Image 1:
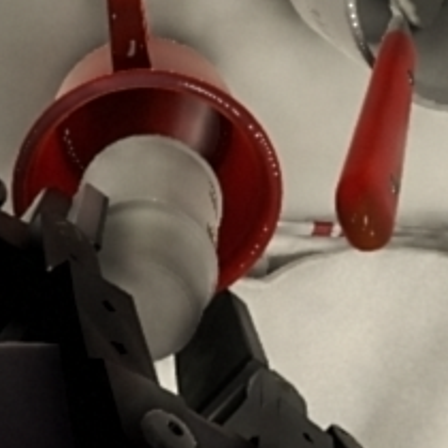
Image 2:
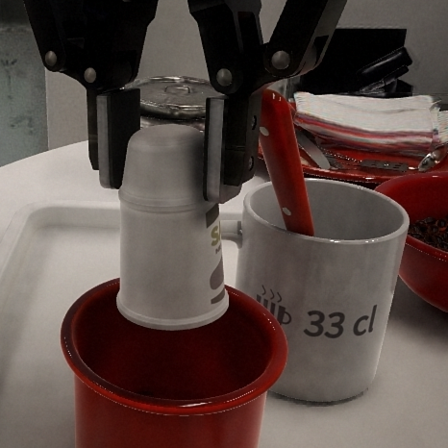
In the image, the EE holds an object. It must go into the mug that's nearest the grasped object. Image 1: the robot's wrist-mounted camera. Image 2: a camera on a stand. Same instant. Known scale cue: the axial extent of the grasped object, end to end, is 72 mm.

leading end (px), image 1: (149, 203)
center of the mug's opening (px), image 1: (147, 204)
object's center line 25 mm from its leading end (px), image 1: (145, 234)
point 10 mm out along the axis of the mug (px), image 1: (148, 218)
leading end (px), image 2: (172, 301)
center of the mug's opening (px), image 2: (172, 330)
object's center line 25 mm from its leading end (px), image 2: (170, 246)
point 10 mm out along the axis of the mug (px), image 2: (173, 309)
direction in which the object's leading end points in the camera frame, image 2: [0.08, 0.93, 0.36]
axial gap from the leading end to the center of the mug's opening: 10 mm
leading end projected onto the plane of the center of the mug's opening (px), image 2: (171, 322)
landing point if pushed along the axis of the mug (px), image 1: (149, 190)

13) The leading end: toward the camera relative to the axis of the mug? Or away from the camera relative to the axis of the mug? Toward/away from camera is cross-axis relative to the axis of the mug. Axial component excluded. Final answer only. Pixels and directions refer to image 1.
toward

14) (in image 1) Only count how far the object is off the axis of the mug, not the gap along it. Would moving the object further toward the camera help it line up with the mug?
No

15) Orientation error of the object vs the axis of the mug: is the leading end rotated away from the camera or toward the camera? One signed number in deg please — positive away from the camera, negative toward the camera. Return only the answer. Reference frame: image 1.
5

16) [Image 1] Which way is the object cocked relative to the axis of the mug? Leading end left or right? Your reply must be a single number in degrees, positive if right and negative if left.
3

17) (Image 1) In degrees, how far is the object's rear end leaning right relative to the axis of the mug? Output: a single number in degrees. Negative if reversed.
-3
